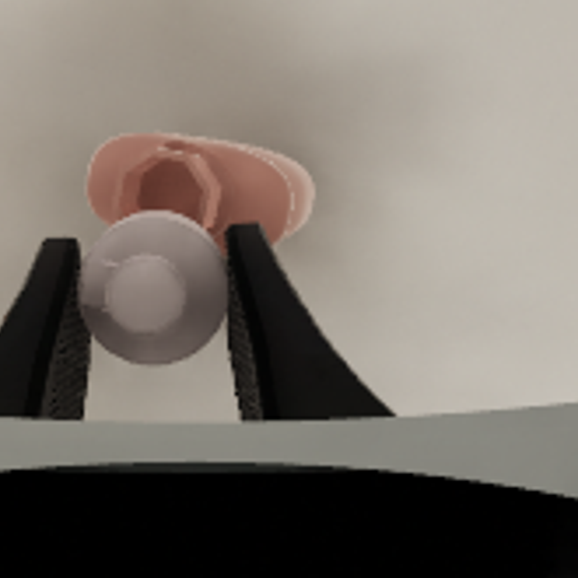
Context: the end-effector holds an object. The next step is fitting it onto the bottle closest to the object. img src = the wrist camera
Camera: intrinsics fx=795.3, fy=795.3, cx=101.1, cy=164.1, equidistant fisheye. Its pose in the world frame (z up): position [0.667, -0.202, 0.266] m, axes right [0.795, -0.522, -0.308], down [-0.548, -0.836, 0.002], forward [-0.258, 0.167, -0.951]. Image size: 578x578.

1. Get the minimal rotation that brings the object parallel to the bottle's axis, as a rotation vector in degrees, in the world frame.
[-8, -8, 0]

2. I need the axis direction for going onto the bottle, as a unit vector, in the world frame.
[0.00, 0.00, -1.00]

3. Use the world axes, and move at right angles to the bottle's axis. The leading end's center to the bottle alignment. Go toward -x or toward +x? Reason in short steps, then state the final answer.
Move to the right ≈ -2.2 mm, along [0.84, -0.55, 0.00]
Move toward the bottom of the picture ≈ -14.3 mm, along [-0.55, -0.84, 0.00]
x: -2.2 × 0.84 + -14.3 × -0.55 = 6.0 mm
So: +x

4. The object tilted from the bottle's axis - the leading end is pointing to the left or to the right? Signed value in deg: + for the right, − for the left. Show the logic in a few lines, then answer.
Leading end at (156, 279)
10 mm back along its center line: (153, 289)
If it were straight, that would be at (142, 287)
The difference has a component of 10.8 px to the right
At about 5.69 px/mm, that's 10.8 / 5.69 = 1.9 mm
Its back end leans asin(1.9 / 10) = 11° that way, so its leading end points to the left
So: -11

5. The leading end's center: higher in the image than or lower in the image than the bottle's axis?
Lower

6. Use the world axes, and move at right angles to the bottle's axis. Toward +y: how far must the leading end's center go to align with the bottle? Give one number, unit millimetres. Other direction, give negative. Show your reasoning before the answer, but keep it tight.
Move to the right ≈ -2.2 mm, along [0.84, -0.55, 0.00]
Move toward the bottom of the picture ≈ -14.3 mm, along [-0.55, -0.84, 0.00]
y: -2.2 × -0.55 + -14.3 × -0.84 = 13.2 mm
So: 13.2

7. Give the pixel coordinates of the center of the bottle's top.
(160, 197)

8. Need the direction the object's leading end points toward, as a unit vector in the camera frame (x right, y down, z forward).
[0.12, -0.03, 0.99]

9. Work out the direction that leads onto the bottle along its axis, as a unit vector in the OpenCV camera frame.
[0.31, 0.00, 0.95]

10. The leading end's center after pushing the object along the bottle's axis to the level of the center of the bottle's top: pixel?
(171, 270)

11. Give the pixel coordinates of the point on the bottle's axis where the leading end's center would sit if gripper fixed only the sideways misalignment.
(145, 200)
